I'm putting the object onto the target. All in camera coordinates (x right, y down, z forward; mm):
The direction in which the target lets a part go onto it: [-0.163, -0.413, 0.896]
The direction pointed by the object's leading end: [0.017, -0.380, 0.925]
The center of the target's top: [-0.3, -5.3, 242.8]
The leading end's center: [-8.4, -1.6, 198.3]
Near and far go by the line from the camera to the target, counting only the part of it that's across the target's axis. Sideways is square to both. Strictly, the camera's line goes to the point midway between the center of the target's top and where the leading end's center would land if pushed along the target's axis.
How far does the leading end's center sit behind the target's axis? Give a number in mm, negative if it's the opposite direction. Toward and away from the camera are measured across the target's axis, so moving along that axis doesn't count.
-19.1

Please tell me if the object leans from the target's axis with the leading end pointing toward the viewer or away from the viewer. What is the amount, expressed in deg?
5 deg away

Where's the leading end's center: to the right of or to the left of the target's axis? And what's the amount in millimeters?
9.5 mm left

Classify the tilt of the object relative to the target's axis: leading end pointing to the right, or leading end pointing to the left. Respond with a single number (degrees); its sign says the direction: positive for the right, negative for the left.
+9
